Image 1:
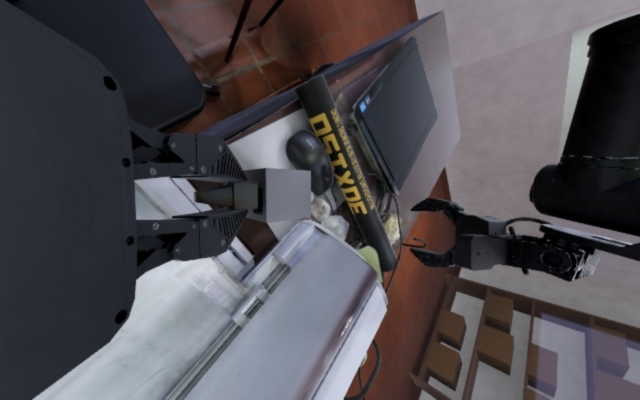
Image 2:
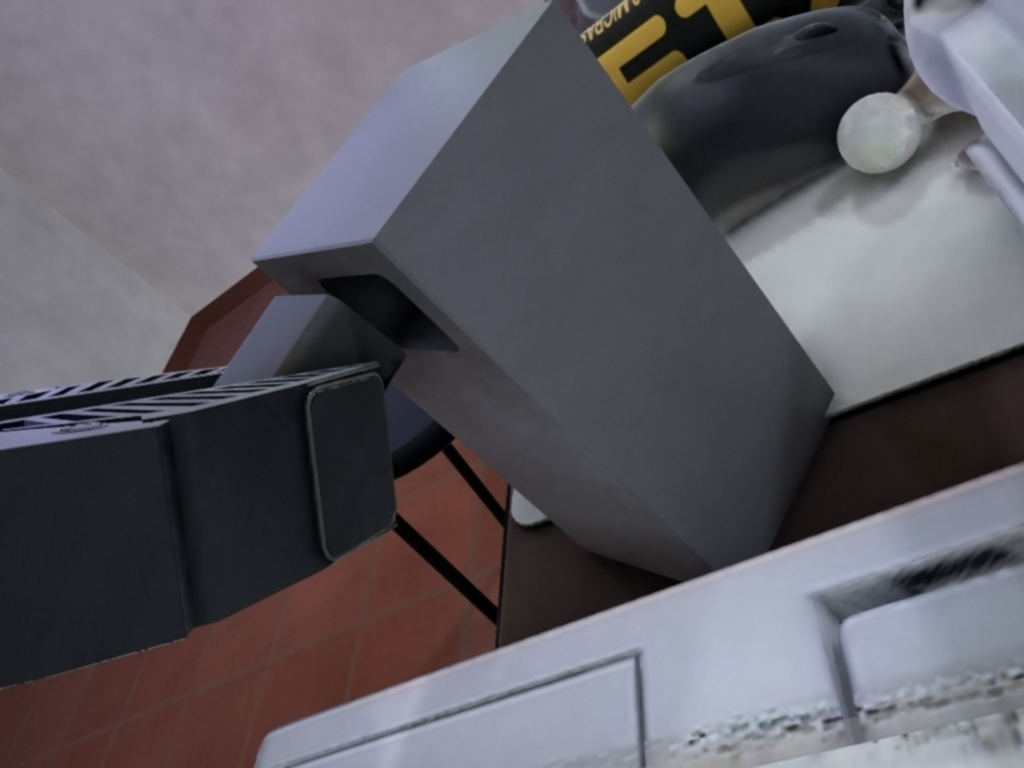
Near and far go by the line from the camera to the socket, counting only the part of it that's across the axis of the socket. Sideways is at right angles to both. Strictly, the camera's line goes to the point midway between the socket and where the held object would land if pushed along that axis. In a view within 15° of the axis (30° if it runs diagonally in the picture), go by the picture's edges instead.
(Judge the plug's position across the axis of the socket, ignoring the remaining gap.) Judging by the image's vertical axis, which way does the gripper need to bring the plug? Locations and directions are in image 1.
Down

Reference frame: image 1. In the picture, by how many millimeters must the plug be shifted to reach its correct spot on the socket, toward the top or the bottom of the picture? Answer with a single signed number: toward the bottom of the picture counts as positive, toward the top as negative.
+6.1 mm

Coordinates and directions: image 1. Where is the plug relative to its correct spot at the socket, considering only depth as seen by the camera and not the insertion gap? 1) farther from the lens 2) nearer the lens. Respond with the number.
2

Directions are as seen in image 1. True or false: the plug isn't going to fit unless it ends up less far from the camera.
False

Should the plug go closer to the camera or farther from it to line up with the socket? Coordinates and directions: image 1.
Farther

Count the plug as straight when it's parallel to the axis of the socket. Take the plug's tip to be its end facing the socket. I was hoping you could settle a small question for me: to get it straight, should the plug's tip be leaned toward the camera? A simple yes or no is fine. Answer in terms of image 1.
No

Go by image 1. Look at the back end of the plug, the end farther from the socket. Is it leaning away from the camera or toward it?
Away

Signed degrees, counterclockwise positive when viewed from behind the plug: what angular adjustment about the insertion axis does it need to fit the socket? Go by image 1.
+2

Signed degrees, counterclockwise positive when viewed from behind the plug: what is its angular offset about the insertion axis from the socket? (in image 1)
-2

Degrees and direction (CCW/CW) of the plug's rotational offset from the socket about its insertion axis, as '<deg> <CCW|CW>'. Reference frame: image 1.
2 CW
